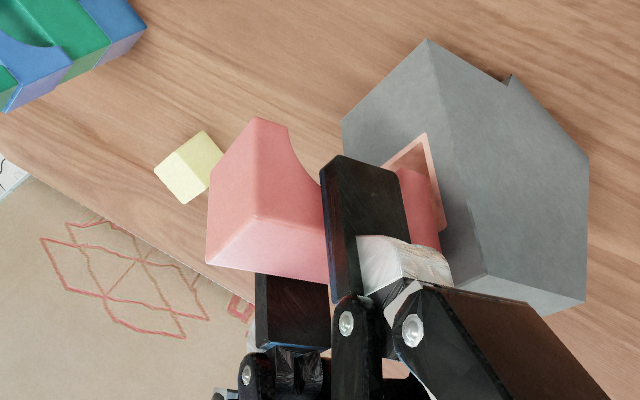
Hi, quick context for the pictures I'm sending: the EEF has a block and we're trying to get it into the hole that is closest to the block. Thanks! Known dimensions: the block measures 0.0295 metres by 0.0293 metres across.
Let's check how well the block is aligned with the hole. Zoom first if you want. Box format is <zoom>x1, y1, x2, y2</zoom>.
<zoom>190, 60, 530, 400</zoom>
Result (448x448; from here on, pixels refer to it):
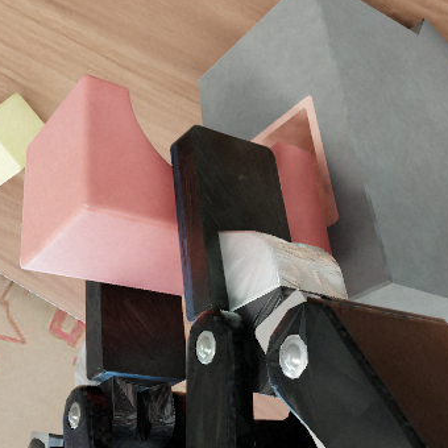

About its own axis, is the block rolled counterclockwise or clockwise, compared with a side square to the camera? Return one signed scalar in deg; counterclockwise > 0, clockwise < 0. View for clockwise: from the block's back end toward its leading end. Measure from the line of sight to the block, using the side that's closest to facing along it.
34

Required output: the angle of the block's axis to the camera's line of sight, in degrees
49°

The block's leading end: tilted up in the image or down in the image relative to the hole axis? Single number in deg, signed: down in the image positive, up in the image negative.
-2

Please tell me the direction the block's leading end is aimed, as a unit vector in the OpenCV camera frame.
[0.83, 0.23, 0.51]

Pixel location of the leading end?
(280, 230)

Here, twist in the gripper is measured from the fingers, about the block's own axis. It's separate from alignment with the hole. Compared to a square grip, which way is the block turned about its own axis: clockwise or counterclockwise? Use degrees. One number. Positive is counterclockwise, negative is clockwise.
-1

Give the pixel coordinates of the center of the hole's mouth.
(272, 188)

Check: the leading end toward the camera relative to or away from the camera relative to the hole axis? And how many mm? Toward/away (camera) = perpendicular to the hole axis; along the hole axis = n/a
toward, 9.5 mm

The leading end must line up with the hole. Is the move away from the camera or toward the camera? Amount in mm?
away, 9.5 mm

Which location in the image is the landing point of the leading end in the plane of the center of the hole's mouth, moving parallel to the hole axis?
(284, 232)

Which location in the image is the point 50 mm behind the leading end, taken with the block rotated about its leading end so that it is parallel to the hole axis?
(98, 176)

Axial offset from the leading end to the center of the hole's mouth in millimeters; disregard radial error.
1.4 mm

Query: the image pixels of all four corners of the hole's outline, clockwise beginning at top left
(227, 166), (305, 106), (329, 216), (240, 268)

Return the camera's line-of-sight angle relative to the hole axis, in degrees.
51°

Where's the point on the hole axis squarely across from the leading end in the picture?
(268, 187)

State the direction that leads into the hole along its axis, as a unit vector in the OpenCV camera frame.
[0.82, 0.26, 0.51]

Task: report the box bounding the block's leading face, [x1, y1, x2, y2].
[235, 150, 336, 308]

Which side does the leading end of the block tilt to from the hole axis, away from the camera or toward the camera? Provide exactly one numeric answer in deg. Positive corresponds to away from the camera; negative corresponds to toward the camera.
0
